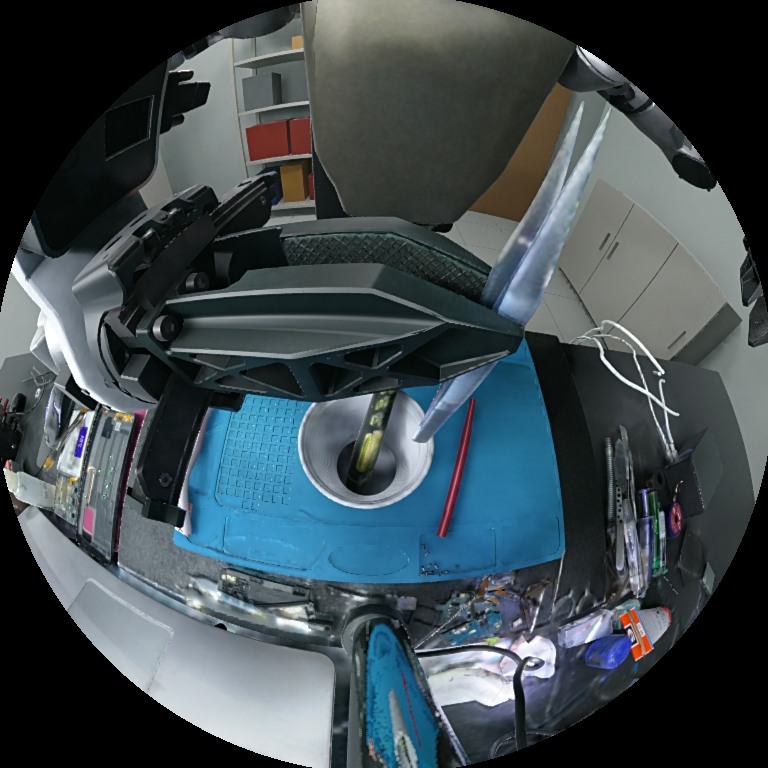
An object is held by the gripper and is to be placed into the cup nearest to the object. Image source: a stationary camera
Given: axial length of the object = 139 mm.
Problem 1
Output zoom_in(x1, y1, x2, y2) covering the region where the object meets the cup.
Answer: zoom_in(250, 250, 580, 580)
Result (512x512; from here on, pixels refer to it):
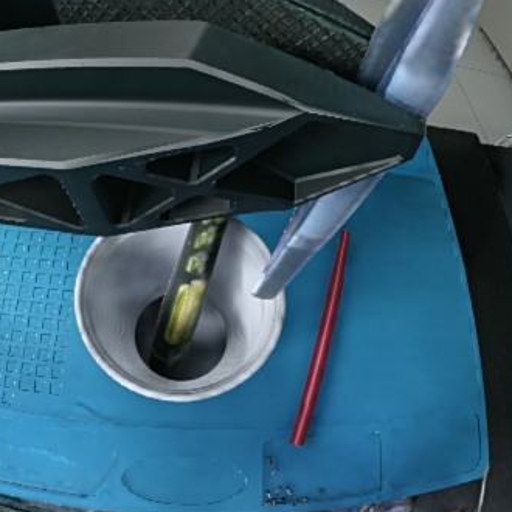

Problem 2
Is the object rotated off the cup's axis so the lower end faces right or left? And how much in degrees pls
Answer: 1.0° left

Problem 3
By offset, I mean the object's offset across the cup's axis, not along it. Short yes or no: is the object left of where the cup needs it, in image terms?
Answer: No

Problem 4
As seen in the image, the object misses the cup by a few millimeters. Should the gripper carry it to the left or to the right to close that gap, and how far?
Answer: To the left, 26.3 mm

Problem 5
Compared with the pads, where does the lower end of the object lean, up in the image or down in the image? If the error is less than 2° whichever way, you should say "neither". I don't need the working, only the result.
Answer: neither
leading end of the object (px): (263, 297)
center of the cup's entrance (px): (180, 292)
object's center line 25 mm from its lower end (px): (281, 269)
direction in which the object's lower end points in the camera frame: [-0.09, 0.50, 0.86]
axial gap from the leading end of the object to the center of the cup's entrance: 1.6 mm
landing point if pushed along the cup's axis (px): (262, 299)
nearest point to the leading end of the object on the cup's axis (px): (180, 291)
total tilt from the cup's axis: 1.0°
